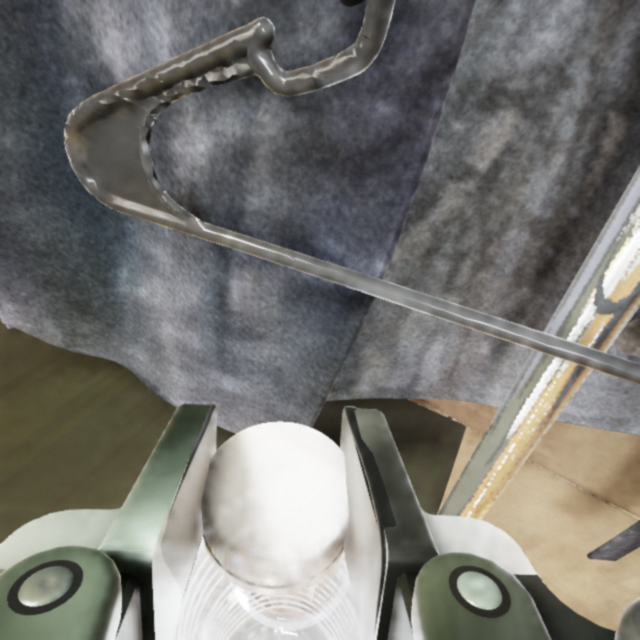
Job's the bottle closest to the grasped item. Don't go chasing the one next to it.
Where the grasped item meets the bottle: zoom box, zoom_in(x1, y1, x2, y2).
zoom_in(130, 360, 410, 640)
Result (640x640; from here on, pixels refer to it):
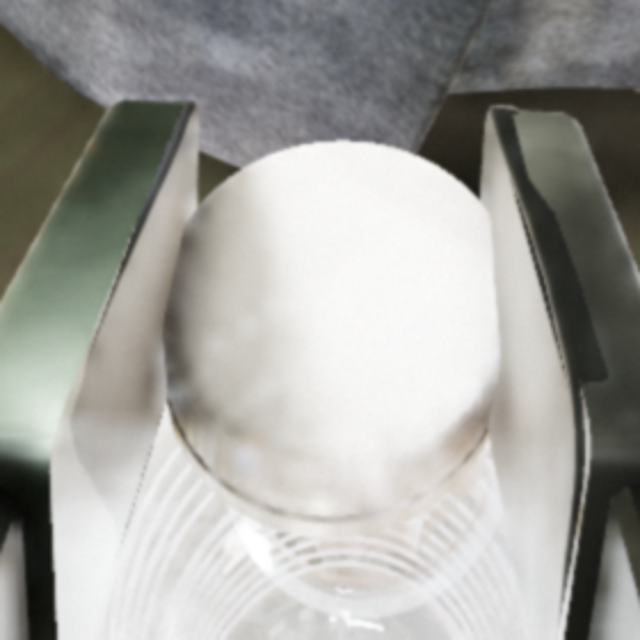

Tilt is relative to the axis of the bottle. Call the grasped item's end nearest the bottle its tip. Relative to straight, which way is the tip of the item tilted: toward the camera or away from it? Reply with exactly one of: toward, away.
toward

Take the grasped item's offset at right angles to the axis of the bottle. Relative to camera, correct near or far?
Far

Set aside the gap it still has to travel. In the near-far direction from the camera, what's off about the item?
It's too near the camera.
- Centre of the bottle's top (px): (374,395)
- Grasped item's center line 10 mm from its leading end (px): (341,286)
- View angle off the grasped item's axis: 29 degrees
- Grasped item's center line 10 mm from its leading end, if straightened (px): (341,296)
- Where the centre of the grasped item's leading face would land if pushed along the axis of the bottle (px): (335,416)
